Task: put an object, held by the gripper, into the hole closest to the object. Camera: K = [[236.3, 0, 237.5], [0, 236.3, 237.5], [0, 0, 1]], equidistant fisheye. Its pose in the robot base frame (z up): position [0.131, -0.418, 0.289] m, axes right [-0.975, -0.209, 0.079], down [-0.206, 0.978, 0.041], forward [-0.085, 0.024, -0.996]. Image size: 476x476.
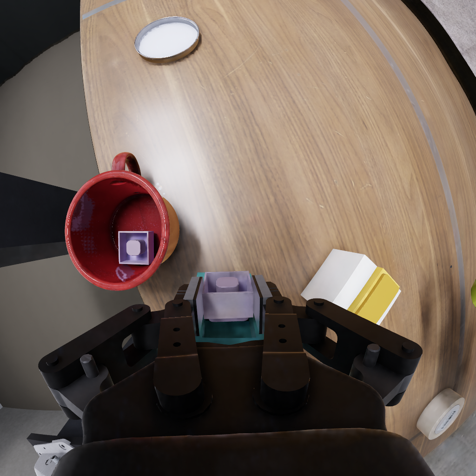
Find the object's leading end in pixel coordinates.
[228, 310]

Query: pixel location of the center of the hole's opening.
[228, 321]

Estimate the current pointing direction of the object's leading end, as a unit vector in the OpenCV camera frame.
[0.01, 0.96, 0.29]

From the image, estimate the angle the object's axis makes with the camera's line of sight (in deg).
56°

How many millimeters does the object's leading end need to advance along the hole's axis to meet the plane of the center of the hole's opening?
7.6 mm

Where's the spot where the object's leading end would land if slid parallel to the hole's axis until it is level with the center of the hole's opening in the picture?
[228, 319]

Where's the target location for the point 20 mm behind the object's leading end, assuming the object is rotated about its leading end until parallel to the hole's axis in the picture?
[229, 286]

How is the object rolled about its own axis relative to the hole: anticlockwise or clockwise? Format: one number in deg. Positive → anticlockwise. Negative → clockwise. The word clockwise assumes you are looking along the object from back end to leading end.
-1

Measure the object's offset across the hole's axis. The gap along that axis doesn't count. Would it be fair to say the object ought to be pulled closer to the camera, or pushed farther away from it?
pulled

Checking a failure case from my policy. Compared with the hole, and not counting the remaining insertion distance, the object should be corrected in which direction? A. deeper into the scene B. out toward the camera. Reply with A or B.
B

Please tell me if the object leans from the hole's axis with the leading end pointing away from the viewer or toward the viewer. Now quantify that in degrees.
Toward, 2°

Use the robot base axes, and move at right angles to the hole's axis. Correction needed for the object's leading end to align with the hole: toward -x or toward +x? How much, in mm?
-x, 0.4 mm

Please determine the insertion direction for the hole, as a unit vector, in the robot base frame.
[-0.17, 0.94, -0.29]

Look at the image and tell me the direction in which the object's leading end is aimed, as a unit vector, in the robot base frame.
[-0.24, 0.94, -0.24]

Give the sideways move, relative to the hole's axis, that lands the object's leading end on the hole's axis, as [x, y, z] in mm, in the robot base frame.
[-0.4, 0.7, 2.5]

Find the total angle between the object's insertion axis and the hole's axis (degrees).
4°
